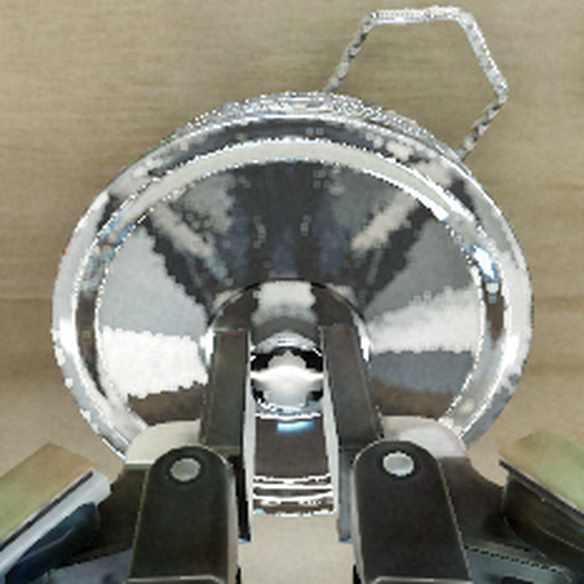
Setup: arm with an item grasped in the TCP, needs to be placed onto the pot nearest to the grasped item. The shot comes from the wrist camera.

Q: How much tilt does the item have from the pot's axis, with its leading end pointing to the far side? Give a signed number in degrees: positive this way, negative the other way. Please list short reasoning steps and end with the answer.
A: If it were straight, the item would be seen about 26° from end-on
It's seen about 34° from end-on
Its back end leans 34 - 26 = 8° to the far side, so its leading end points to the near side
So: -8
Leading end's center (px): [285, 342]
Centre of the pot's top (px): [294, 307]
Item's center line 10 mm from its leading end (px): [286, 370]
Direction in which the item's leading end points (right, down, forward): [0.06, -0.48, 0.87]
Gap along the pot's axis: 20.3 mm
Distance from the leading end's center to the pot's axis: 2.3 mm
